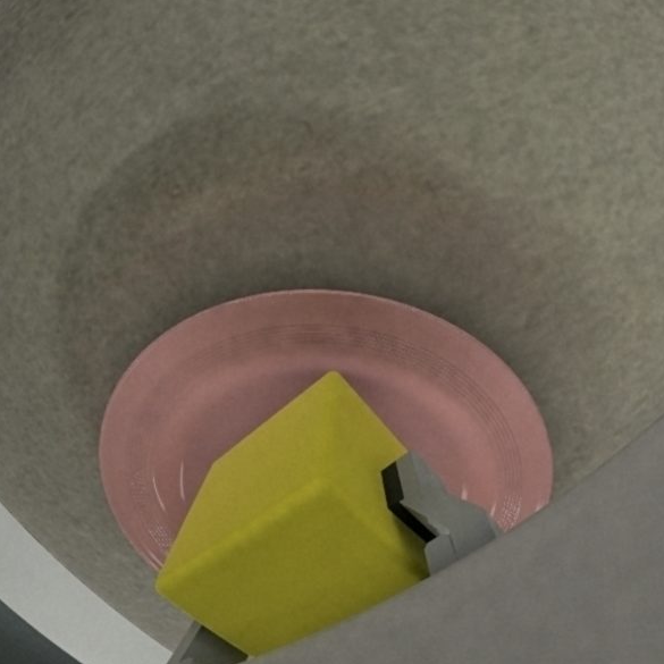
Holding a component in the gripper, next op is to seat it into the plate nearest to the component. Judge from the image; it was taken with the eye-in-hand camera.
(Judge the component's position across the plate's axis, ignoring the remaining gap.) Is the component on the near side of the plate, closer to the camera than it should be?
Yes

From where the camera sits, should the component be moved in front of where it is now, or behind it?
behind

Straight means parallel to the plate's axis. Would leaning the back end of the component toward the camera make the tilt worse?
Yes

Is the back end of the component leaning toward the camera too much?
Yes

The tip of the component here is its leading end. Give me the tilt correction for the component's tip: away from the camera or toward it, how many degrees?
Toward the camera, 6°
